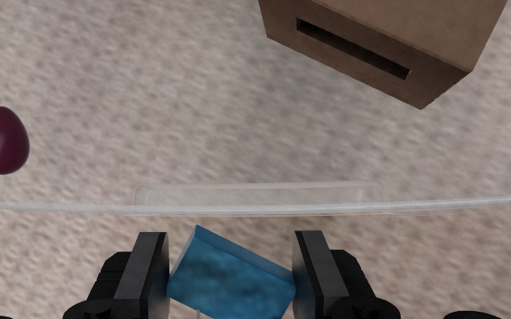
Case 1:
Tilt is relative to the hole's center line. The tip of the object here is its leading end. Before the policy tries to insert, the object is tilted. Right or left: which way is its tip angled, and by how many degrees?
Right, 2 degrees
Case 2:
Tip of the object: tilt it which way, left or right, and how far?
2° to the left
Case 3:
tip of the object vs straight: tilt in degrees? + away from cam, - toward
-12°
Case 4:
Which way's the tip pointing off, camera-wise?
Toward the camera.
